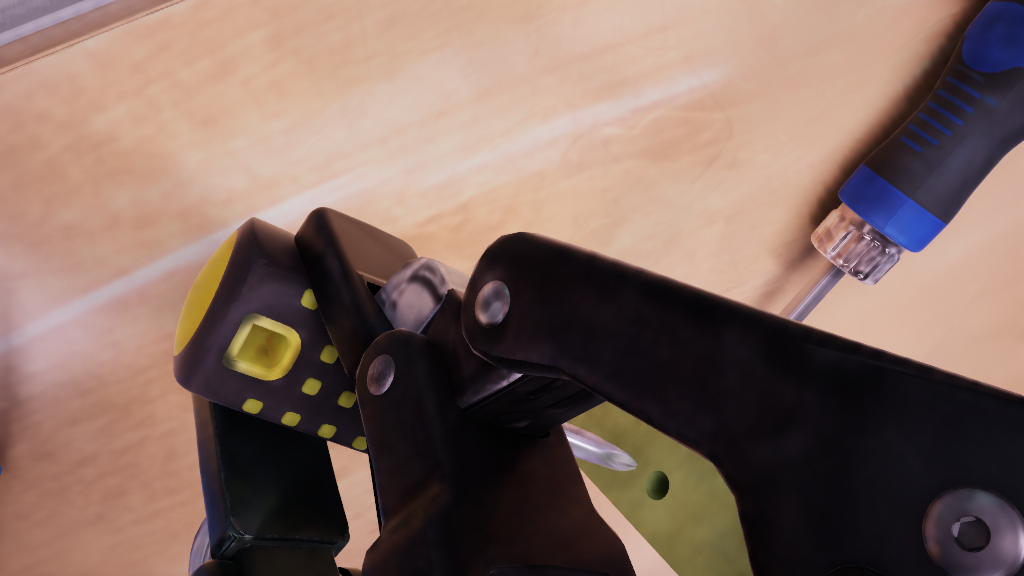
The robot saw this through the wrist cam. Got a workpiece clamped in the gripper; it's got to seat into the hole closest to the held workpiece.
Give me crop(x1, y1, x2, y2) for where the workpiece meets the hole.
crop(560, 400, 700, 540)
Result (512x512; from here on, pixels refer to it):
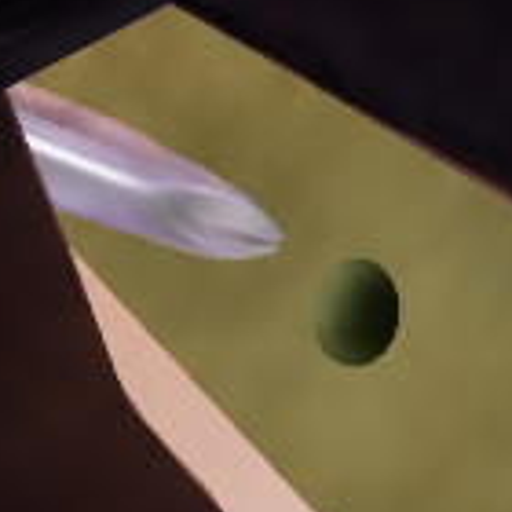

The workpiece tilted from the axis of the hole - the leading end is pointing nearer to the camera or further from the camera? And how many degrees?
nearer, 9 deg

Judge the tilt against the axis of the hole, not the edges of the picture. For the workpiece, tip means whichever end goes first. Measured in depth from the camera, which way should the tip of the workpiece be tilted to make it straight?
Away from the camera

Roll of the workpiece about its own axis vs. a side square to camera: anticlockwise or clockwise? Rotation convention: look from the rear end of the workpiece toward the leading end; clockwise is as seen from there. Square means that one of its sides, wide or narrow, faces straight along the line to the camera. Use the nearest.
clockwise

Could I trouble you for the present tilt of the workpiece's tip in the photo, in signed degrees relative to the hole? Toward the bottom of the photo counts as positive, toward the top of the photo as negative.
+5°

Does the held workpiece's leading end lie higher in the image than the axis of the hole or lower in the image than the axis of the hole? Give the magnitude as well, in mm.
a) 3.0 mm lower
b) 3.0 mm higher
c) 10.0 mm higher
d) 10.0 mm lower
b
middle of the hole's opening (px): x=355, y=312
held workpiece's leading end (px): x=274, y=240
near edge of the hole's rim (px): x=398, y=324
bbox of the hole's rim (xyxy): [312, 258, 399, 366]
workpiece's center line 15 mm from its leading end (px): x=94, y=167
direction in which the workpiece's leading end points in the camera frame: [0.79, 0.40, 0.45]
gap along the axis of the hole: 9.7 mm
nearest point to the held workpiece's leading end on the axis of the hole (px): x=260, y=288
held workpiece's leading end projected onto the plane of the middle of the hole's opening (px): x=368, y=266
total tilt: 10 deg
